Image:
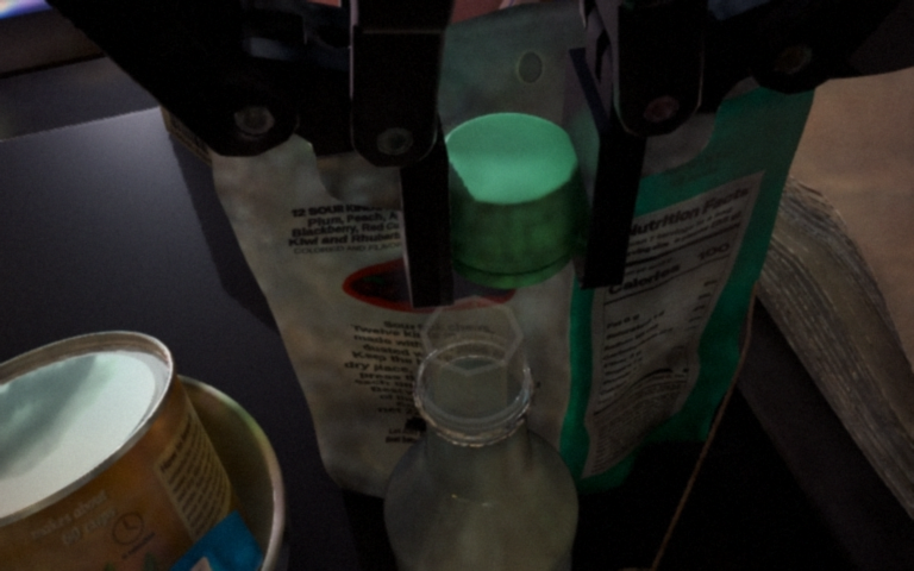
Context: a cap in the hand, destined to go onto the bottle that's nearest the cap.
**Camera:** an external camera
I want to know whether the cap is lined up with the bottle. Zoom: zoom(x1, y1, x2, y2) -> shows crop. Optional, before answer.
zoom(330, 70, 730, 470)
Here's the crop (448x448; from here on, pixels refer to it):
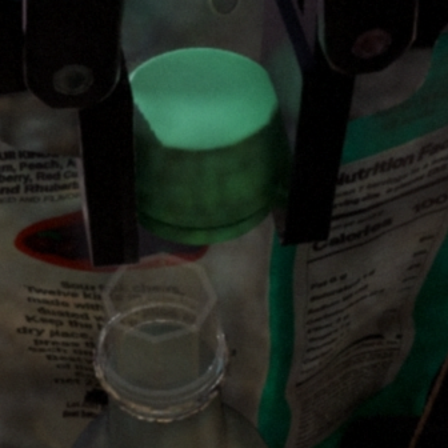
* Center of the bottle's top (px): (158, 296)
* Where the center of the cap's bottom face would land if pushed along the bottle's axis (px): (200, 298)

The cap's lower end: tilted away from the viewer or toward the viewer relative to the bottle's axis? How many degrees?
1 deg toward
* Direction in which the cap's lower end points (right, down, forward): [0.04, 0.68, 0.73]
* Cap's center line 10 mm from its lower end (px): (199, 141)
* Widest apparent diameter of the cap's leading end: 155 px
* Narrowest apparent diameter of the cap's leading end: 109 px
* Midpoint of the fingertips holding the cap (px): (199, 209)
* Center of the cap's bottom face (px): (199, 188)
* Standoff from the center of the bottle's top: 28.0 mm

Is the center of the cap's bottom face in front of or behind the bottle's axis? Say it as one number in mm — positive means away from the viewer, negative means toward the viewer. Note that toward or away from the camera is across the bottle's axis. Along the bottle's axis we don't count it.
-0.8

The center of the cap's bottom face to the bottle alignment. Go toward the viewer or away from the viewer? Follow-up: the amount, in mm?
0.8 mm away
